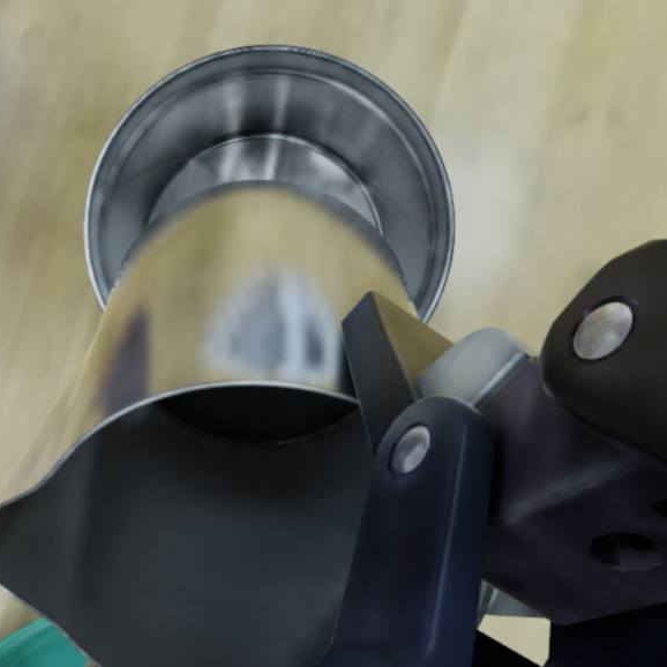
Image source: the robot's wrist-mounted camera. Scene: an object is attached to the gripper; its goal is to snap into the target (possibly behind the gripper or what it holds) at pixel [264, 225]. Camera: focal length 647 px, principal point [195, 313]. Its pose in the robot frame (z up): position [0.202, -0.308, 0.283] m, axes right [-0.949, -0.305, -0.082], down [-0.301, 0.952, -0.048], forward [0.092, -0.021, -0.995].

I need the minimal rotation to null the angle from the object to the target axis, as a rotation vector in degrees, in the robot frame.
[27, 8, 0]

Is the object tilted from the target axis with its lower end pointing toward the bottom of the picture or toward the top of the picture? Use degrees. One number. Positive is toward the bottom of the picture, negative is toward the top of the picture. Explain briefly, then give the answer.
Lower end at [257, 325]
50 mm back along its center line: [256, 436]
If it were straight, that would be at [260, 318]
The difference has a component of 120.4 px toward the bottom of the picture
At about 5.14 px/mm, that's 120.4 / 5.14 = 23.4 mm
Its back end leans asin(23.4 / 50) = 28° that way, so its lower end points toward the top of the picture
So: -28

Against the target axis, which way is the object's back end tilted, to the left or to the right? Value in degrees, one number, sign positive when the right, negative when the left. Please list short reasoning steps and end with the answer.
Lower end at [257, 325]
50 mm back along its center line: [256, 436]
If it were straight, that would be at [260, 318]
The difference has a component of 4.6 px to the left
At about 5.15 px/mm, that's 4.6 / 5.15 = 0.9 mm
Its back end leans asin(0.9 / 50) = 1° that way, so its lower end points to the right
So: -1

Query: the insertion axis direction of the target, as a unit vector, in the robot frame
[0.00, 0.00, -1.00]

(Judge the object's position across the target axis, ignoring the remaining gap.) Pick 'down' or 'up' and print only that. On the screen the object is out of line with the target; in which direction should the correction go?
up
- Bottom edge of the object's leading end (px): [258, 446]
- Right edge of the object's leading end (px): [409, 326]
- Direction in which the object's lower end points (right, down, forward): [0.09, -0.43, 0.90]
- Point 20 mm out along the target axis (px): [266, 212]
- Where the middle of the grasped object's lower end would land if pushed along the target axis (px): [256, 327]
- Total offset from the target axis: 31.2 mm
